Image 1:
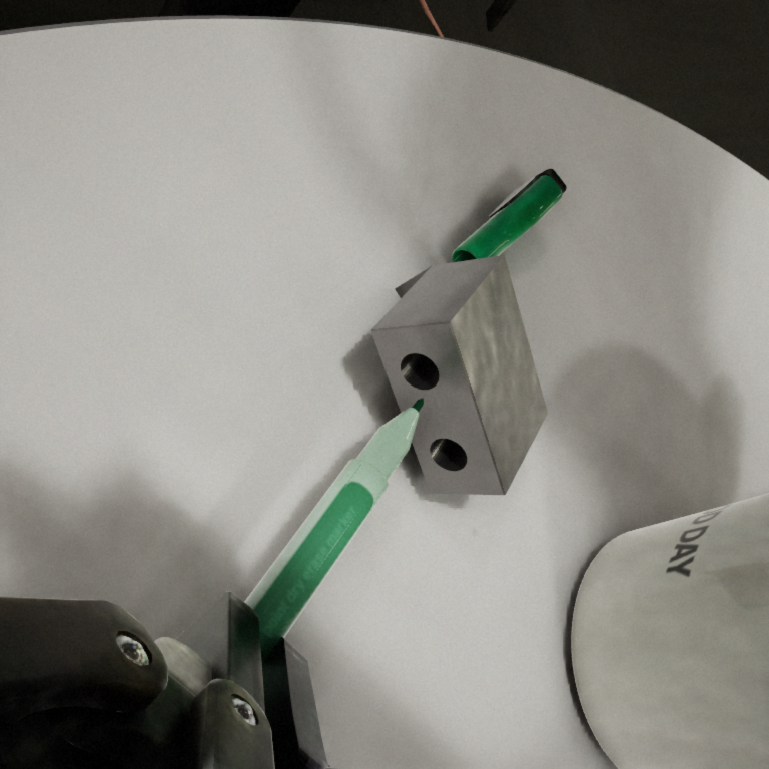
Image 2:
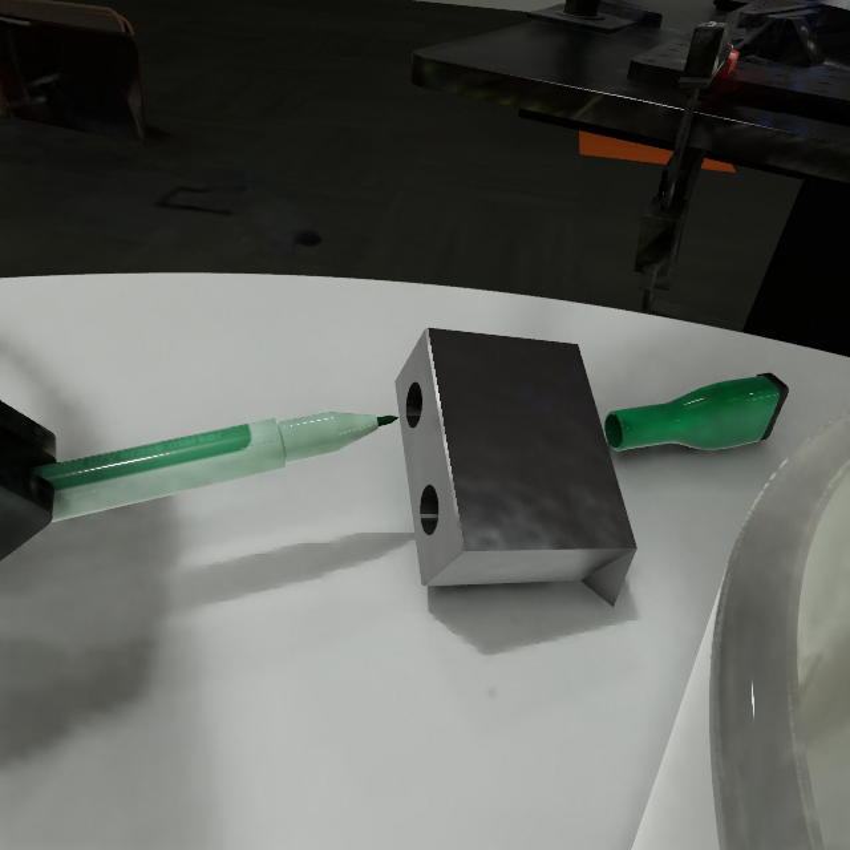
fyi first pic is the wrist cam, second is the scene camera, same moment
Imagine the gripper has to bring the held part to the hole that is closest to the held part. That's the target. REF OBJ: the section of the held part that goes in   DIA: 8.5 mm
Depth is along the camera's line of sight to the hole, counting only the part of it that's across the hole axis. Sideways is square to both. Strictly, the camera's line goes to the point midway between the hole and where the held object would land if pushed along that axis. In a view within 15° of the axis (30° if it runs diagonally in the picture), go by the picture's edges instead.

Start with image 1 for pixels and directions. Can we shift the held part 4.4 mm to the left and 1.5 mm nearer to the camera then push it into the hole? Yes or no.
No. Tilt the held part's tail end 15° nearer to the camera, pivoting on its leading end. Then make that move, and slide it straight in.
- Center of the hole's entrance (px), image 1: (419, 371)
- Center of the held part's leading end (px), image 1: (424, 396)
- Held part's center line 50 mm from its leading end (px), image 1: (303, 566)
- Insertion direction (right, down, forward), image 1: [0.44, -0.52, 0.73]
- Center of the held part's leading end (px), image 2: (399, 417)
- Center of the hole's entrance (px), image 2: (413, 405)
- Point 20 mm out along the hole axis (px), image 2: (322, 399)
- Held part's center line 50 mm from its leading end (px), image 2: (145, 472)
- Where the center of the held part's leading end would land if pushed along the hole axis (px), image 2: (419, 418)
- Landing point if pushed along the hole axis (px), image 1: (431, 387)
